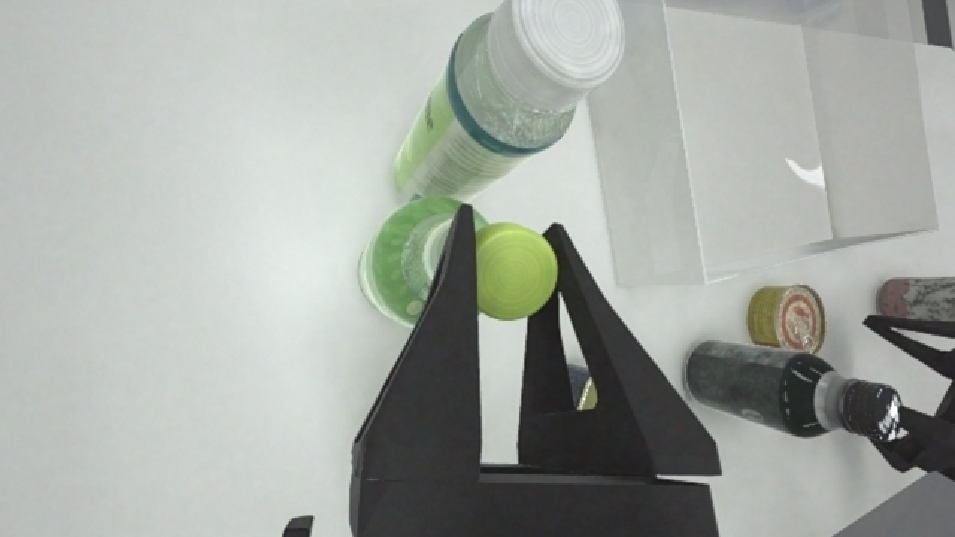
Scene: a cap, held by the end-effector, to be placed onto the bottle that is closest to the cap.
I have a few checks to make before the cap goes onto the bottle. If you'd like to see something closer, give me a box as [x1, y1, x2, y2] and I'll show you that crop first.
[400, 160, 590, 350]
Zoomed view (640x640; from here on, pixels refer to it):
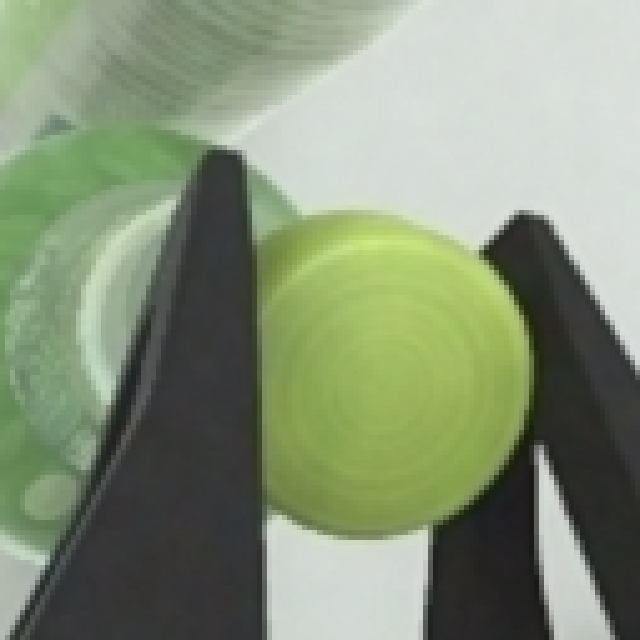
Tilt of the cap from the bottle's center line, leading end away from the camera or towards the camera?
Away
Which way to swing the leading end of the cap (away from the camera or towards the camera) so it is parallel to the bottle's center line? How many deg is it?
Towards, 10 deg
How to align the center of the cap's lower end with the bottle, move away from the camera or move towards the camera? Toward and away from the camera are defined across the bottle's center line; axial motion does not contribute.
Towards
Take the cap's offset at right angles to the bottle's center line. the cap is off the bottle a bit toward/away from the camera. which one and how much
away, 6 mm
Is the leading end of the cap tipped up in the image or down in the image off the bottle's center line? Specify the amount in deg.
Up, 13 deg
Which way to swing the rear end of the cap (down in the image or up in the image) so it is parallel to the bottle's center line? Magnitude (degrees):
Up, 13 deg
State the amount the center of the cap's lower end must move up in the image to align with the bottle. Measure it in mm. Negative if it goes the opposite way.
+6
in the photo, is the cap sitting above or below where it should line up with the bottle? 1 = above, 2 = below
2
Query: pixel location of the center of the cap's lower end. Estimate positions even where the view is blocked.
(346, 362)
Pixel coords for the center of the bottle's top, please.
(245, 320)
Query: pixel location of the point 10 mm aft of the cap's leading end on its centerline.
(377, 385)
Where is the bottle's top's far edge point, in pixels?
(357, 301)
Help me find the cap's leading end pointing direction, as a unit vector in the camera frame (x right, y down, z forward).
[-0.21, -0.21, 0.95]
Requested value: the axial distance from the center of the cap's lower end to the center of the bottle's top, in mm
10 mm
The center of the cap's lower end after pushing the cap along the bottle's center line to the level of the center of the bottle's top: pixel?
(306, 367)
